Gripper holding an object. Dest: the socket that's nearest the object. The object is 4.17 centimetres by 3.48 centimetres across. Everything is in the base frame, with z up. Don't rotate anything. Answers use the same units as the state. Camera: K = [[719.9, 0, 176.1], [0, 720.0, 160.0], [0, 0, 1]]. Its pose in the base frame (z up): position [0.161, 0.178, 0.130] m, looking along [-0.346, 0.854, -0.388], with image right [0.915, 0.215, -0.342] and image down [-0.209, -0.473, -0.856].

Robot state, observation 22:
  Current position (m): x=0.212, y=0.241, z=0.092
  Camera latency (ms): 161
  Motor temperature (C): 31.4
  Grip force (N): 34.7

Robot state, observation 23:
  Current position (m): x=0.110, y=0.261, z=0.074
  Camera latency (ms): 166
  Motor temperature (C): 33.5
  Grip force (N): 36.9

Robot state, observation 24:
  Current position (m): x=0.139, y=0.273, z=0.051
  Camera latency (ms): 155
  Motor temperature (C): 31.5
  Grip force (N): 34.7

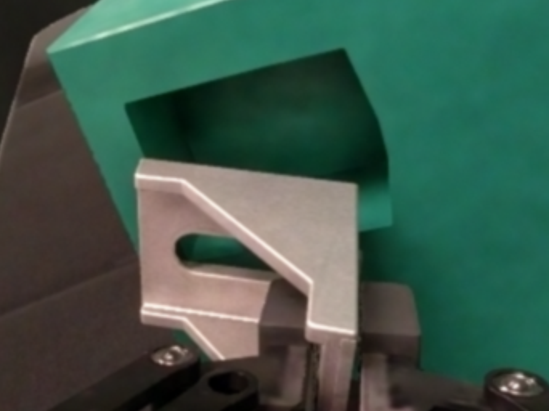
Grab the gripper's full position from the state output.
x=0.139, y=0.273, z=0.051
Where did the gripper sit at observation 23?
x=0.110, y=0.261, z=0.074
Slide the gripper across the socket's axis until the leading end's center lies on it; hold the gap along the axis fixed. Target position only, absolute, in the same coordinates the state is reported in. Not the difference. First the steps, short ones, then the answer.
Now at x=0.139, y=0.273, z=0.051
Move by x=0.008, y=0.000, z=0.015
x: 0.139 + 0.008 = 0.147
y: 0.273 + 0.000 = 0.273
z: 0.051 + 0.015 = 0.066
Answer: x=0.147, y=0.273, z=0.066
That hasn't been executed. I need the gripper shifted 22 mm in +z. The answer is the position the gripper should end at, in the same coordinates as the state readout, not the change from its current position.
x=0.139, y=0.273, z=0.073
